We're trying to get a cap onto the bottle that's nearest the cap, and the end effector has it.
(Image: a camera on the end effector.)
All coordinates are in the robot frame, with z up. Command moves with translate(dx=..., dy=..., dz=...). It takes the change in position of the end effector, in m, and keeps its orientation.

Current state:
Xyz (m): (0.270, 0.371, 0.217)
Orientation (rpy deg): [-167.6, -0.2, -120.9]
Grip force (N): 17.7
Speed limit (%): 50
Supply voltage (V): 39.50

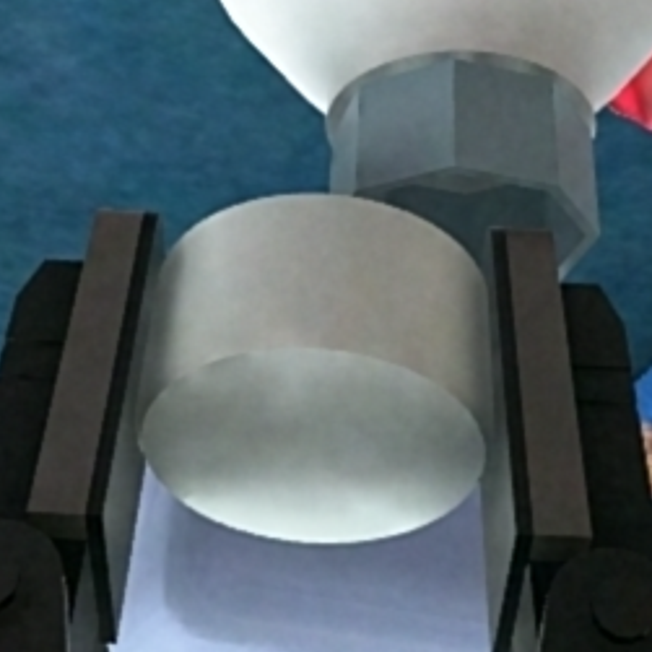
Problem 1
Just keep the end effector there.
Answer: translate(dx=0.000, dy=0.000, dz=0.000)
